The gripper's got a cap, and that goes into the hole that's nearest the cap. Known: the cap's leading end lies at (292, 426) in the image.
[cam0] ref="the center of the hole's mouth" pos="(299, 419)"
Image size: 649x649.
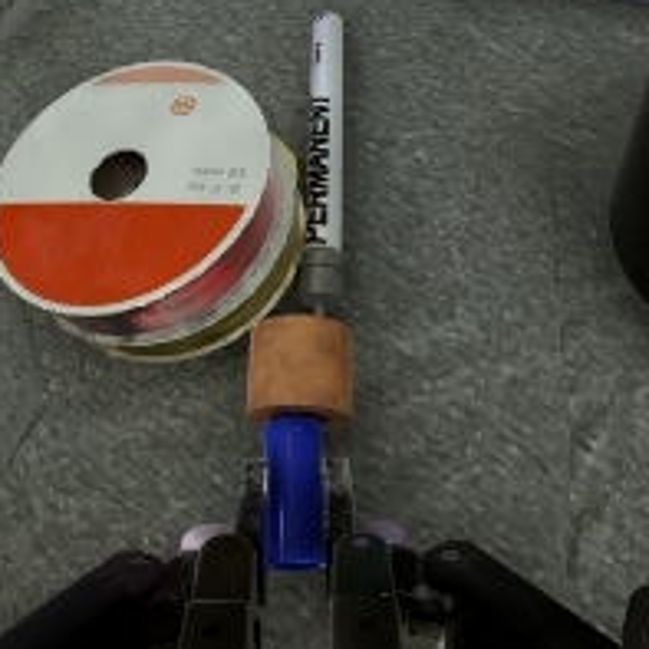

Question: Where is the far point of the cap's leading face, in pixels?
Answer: (292, 435)
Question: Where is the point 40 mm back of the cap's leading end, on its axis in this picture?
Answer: (296, 565)
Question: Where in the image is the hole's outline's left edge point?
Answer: (267, 418)
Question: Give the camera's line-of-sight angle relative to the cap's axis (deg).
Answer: 70°
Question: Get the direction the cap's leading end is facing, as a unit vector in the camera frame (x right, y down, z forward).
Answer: [-0.02, -0.94, 0.33]
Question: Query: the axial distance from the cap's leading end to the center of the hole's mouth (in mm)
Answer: 1.5 mm
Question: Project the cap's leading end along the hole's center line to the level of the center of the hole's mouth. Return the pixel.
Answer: (292, 421)
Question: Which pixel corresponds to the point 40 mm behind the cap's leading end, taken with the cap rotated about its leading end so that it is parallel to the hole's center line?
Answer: (287, 566)
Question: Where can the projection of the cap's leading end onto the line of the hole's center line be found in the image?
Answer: (299, 424)
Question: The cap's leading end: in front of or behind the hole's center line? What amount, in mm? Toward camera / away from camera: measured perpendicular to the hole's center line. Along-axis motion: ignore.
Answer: Hard to tell from this view: somewhere between 10.0 mm in front and 6.0 mm behind. A closer look or another angle would help.
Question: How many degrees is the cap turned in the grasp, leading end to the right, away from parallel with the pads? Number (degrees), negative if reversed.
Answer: -1
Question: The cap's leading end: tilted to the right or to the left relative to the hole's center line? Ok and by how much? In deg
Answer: Left, 4°
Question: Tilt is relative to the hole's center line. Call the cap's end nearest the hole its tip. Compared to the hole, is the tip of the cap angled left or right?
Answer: Left.
